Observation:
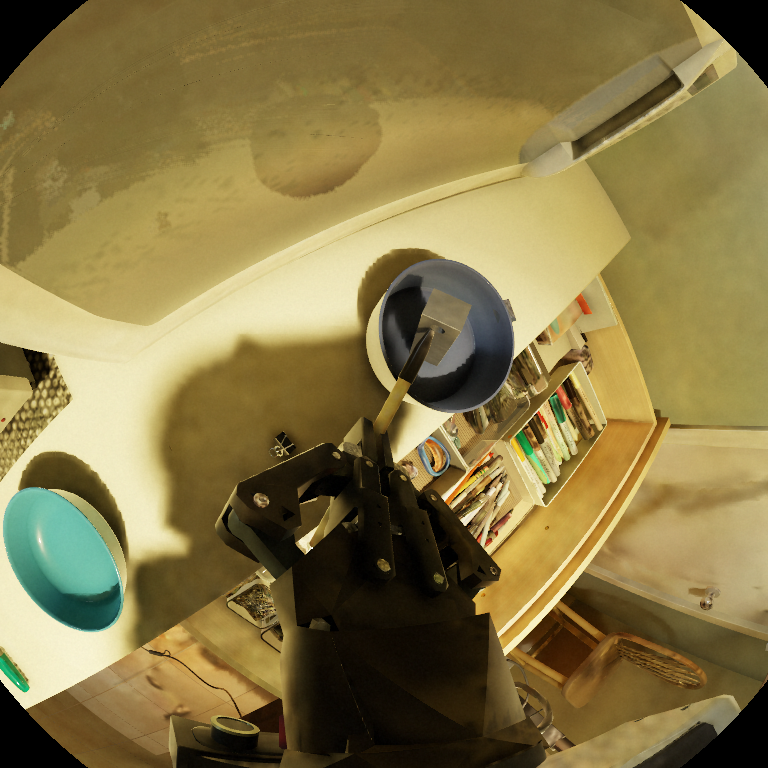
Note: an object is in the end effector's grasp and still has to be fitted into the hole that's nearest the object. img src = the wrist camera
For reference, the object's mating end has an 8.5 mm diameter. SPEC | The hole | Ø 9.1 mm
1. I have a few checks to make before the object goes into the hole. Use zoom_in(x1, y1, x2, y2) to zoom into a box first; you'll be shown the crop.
zoom_in(380, 290, 480, 390)
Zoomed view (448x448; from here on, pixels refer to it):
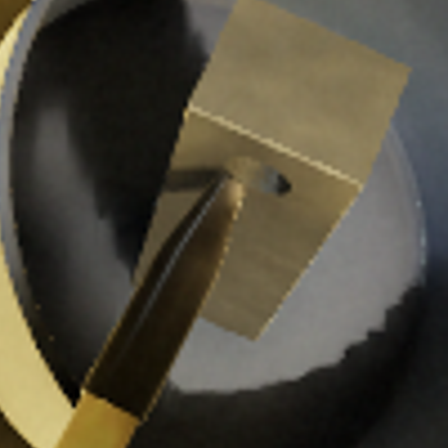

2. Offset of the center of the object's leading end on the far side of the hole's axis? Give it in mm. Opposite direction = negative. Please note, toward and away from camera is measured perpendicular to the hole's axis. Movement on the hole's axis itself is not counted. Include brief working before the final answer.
Leading end at (231, 180), hole at (258, 176)
Gap along the axis ≈ 1.5 mm
Pushed straight in, it lands at (235, 171)
Its miss has a component of 4.7 px further from the camera
Scale that way ≈ 2.97 px/mm
Offset = 4.7 / 2.97 = 1.6 mm
So: 1.6

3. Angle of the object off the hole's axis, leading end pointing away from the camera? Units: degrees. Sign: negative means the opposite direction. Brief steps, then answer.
If it were straight, the object would be seen about 67° from end-on
It's seen about 74° from end-on
Its back end leans 74 - 67 = 7° further from the camera, so its leading end points nearer to the camera
So: -7
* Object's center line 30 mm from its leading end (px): (125, 380)
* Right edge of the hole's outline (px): (290, 190)
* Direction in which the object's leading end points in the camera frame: [0.47, -0.88, 0.07]
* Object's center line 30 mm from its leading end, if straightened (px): (140, 382)
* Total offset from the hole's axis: 3.4 mm
